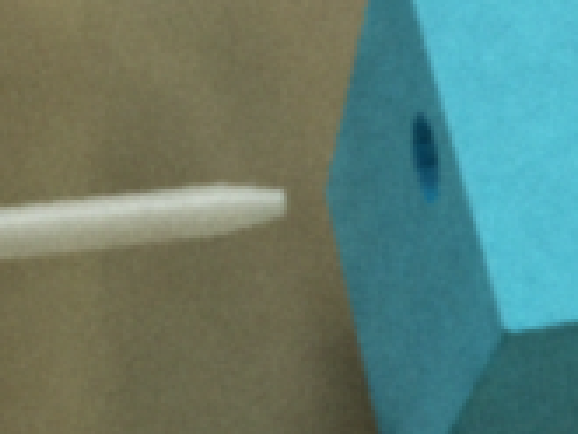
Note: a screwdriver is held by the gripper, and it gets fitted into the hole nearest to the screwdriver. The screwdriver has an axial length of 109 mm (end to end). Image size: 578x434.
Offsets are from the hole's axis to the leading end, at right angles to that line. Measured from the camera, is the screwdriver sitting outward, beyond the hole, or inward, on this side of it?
Outward
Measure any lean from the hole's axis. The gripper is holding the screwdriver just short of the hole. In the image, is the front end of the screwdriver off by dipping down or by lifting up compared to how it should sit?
down
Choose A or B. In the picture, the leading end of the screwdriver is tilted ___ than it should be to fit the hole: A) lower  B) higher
A
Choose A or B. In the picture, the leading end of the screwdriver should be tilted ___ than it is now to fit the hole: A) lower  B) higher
B
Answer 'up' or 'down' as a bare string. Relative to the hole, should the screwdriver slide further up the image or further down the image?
up
